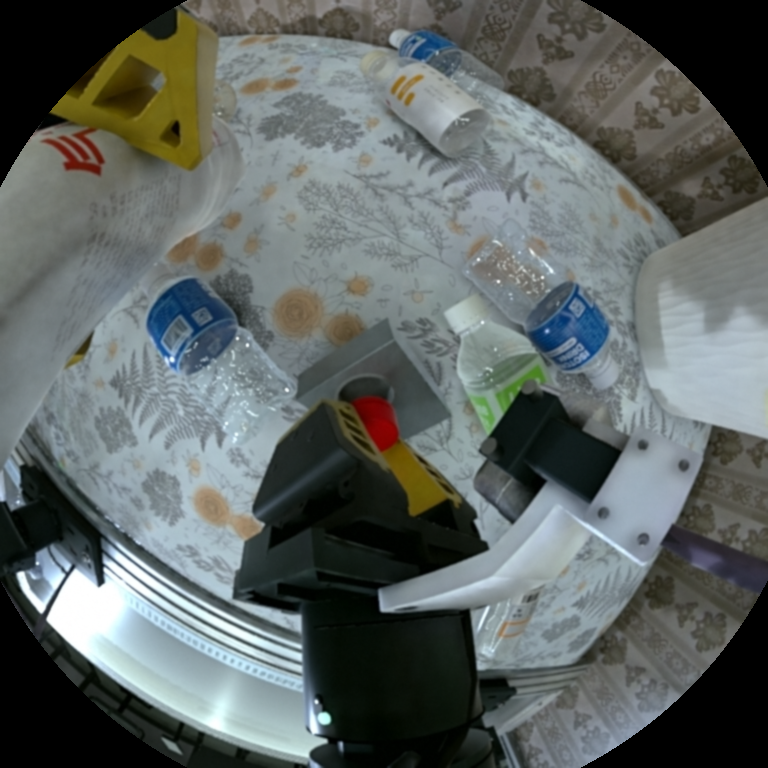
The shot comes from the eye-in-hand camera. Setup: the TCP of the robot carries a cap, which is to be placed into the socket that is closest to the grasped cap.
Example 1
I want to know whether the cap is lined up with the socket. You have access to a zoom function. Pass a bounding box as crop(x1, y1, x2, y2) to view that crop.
crop(300, 330, 420, 450)
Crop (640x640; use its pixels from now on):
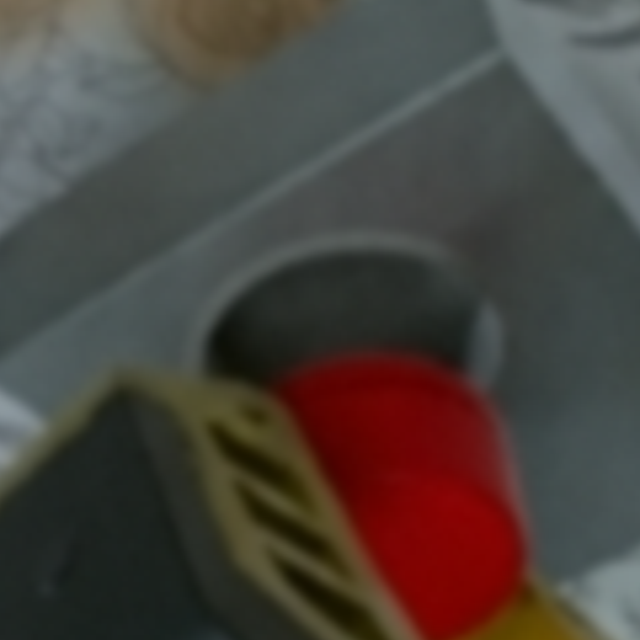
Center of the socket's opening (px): [352, 363]
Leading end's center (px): [365, 461]
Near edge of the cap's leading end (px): [350, 356]
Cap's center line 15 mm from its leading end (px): [380, 567]
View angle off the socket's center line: 45.0°
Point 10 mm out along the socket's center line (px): [362, 432]
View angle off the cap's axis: 44.9°
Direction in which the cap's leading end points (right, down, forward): [-0.14, -0.62, 0.77]
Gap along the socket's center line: 8.5 mm
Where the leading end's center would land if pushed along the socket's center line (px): [357, 403]
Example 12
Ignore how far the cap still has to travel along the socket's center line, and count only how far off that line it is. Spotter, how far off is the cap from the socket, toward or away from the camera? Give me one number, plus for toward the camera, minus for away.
-6.2 mm
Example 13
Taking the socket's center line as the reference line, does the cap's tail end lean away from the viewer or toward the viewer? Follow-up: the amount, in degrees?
Toward, 3.7°
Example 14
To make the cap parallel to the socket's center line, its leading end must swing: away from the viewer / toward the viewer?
Toward
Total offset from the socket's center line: 6.2 mm
